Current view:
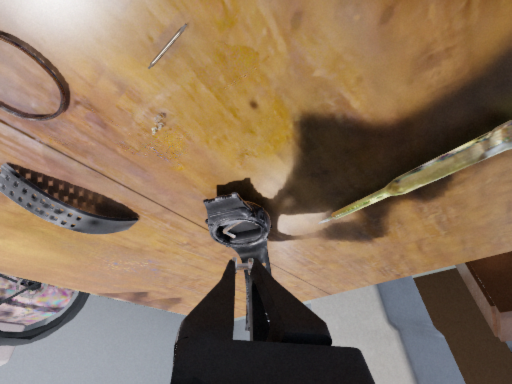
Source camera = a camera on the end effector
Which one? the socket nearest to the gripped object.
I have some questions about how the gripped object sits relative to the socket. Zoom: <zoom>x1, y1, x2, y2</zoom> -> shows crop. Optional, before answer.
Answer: <zoom>200, 200, 300, 300</zoom>
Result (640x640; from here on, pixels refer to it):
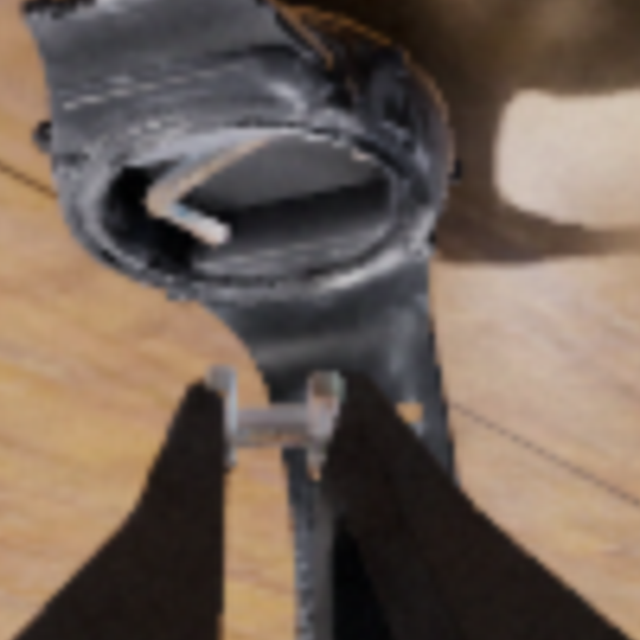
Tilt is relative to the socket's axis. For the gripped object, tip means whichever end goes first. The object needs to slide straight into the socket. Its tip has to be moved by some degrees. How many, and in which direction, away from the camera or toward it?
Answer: 15 degrees, toward the camera.
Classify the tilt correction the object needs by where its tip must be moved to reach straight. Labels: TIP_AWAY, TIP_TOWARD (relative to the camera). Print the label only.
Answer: TIP_TOWARD
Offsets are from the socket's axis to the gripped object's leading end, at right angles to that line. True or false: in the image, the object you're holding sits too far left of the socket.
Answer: False
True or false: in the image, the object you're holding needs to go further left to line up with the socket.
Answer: True
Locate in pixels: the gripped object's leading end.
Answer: x=273, y=405
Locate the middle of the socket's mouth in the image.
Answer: x=252, y=214
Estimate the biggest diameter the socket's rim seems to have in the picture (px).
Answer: 303 px
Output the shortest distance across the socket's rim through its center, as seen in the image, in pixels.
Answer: 153 px
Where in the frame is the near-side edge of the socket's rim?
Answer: x=252, y=131
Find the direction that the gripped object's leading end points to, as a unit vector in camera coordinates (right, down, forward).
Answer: [-0.03, -0.58, 0.81]
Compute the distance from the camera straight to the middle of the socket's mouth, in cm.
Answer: 19.4 cm
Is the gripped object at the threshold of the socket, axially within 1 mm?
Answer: no
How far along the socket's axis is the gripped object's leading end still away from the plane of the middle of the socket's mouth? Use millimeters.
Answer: 26.0 mm
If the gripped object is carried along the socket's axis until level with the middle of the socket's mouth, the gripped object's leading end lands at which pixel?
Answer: x=272, y=193
